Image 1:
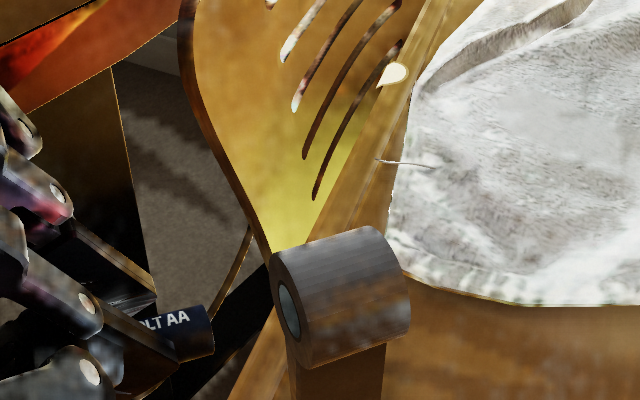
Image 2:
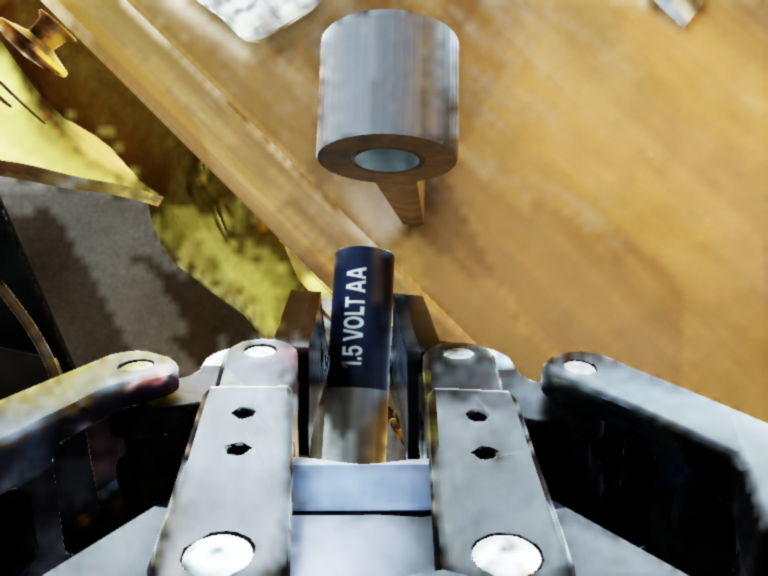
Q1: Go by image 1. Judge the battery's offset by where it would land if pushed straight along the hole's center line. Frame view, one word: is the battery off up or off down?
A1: up
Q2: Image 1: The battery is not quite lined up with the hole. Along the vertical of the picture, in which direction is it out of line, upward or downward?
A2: Upward
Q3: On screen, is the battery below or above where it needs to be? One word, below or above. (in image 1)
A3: above
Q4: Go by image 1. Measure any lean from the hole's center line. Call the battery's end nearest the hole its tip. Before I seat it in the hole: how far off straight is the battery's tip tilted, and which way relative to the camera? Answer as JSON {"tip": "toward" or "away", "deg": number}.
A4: {"tip": "away", "deg": 2}
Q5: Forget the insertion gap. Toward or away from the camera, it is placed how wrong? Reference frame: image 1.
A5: Too far away from the camera
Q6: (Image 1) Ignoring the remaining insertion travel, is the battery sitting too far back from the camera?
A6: Yes.
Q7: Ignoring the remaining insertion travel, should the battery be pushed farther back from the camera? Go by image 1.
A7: No.
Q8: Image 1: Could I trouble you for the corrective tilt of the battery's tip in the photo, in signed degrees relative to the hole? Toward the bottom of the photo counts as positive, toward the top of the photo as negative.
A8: -3°
